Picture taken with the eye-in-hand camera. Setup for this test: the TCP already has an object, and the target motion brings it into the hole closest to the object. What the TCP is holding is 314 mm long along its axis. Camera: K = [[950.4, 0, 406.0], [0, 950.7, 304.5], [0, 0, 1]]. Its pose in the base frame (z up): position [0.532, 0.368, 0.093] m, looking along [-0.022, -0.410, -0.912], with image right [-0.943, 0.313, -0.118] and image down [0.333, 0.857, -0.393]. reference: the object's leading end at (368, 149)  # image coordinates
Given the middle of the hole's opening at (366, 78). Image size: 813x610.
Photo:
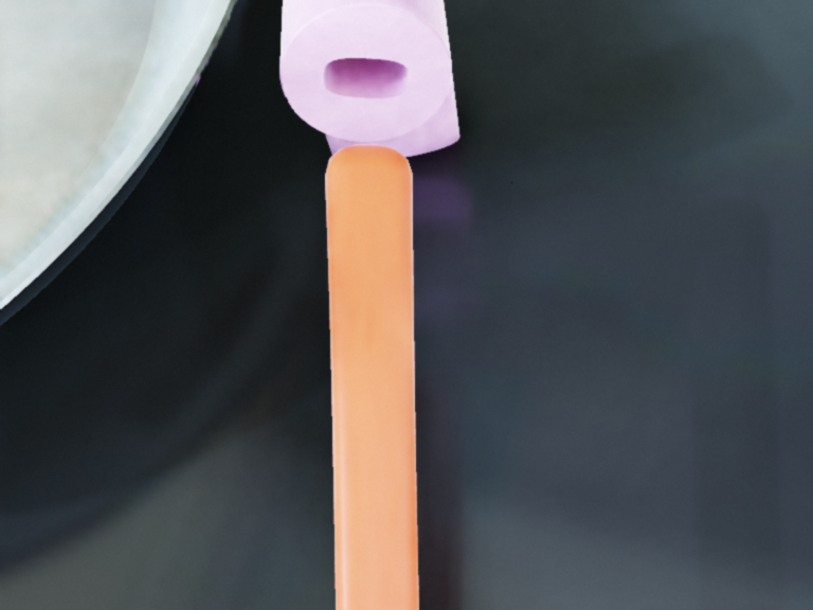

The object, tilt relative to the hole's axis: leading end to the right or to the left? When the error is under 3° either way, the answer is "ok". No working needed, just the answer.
ok
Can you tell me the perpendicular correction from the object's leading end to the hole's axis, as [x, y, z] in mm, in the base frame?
[-0.3, 0.0, 0.1]
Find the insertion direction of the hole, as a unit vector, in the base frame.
[-0.23, -0.94, -0.24]
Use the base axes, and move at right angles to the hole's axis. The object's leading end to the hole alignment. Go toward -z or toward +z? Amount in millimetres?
0.1 mm +z
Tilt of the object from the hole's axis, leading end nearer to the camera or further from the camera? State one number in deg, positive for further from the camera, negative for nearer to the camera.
-19.9
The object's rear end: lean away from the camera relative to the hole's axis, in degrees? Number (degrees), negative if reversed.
19.9
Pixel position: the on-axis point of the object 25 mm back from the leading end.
(370, 272)
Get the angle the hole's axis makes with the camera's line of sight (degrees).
38.9
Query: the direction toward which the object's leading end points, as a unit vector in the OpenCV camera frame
[-0.03, -0.95, 0.30]
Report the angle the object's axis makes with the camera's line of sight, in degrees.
62.9
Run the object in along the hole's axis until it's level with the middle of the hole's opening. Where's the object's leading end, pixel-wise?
(365, 79)
